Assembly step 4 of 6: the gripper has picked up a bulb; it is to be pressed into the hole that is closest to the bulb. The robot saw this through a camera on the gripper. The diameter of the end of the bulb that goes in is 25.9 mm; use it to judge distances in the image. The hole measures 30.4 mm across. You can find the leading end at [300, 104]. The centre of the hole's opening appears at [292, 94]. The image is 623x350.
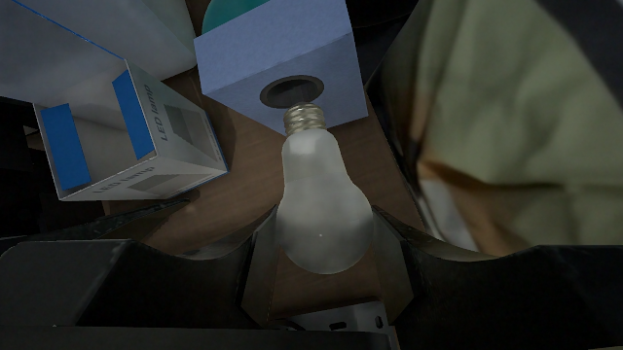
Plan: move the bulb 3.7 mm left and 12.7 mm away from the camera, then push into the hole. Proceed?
No. That move goes the wrong way. Shift the bulb 3.7 mm left and 12.7 mm toward the camera. Then slide it straight in.

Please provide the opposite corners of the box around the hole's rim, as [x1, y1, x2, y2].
[266, 79, 317, 106]

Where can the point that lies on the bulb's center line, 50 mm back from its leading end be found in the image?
[316, 180]

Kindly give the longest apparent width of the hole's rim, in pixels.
53 px

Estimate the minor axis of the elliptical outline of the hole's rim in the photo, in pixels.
25 px

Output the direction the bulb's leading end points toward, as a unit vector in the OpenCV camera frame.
[-0.19, -0.97, 0.13]

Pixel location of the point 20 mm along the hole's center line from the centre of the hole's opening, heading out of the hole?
[299, 126]

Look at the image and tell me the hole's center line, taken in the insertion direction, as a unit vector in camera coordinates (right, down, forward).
[-0.21, -0.97, 0.11]

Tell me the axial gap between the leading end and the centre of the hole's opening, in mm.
1.9 mm

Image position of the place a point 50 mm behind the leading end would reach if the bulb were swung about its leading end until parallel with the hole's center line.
[317, 180]

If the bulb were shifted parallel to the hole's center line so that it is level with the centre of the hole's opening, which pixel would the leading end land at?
[300, 101]
